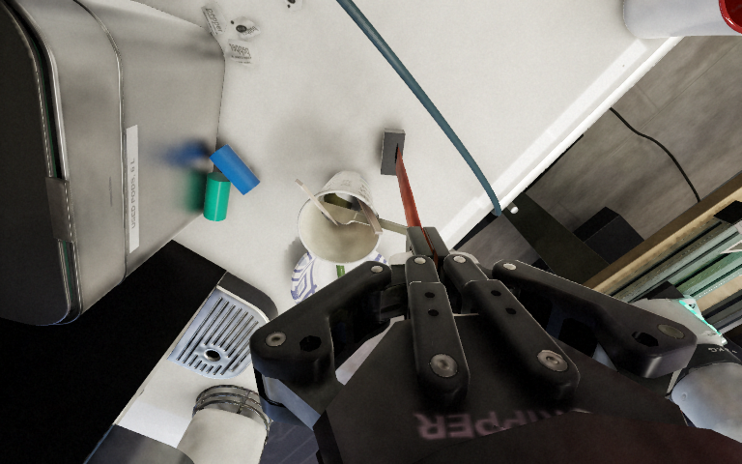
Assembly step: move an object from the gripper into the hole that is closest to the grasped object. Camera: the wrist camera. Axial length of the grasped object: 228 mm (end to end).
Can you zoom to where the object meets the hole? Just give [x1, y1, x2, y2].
[340, 130, 440, 230]
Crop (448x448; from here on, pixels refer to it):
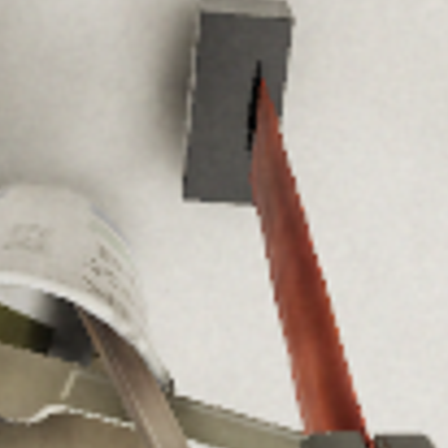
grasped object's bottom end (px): x=256, y=128
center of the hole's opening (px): x=254, y=110
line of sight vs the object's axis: 15°
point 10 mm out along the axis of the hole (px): x=256, y=119
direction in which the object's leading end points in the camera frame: [0.01, -0.46, 0.89]
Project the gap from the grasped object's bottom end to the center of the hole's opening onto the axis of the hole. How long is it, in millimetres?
Unclear from nearly end-on: probably 0 to 33 mm. A look from the side would settle it.
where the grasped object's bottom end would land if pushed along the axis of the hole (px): x=251, y=105
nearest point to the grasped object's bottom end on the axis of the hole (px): x=259, y=134
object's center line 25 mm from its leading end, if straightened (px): x=262, y=155
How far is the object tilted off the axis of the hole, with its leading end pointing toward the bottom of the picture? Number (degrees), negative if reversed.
0
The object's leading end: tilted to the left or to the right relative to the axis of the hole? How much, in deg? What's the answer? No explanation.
1° left
